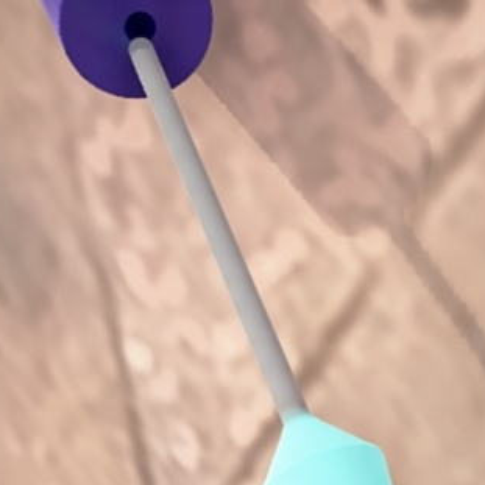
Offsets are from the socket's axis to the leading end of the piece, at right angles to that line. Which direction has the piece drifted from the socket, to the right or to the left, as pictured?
It has drifted to the left.
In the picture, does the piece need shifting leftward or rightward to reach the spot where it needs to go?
It needs shifting rightward.
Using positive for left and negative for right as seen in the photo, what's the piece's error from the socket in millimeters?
+2.1 mm
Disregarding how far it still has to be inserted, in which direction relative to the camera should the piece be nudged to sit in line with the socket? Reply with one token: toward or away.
toward
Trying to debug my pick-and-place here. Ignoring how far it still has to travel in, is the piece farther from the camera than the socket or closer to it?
Farther
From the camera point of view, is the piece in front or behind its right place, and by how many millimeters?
Behind, 1.8 mm
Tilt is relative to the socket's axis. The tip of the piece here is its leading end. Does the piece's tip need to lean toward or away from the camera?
It needs to lean away from the camera.
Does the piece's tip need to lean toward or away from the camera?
It needs to lean away from the camera.
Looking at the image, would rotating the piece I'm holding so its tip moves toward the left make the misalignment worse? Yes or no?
No
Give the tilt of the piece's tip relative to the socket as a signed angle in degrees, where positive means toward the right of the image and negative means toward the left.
+5°
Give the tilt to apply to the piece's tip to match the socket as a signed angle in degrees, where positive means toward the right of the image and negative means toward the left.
-5°
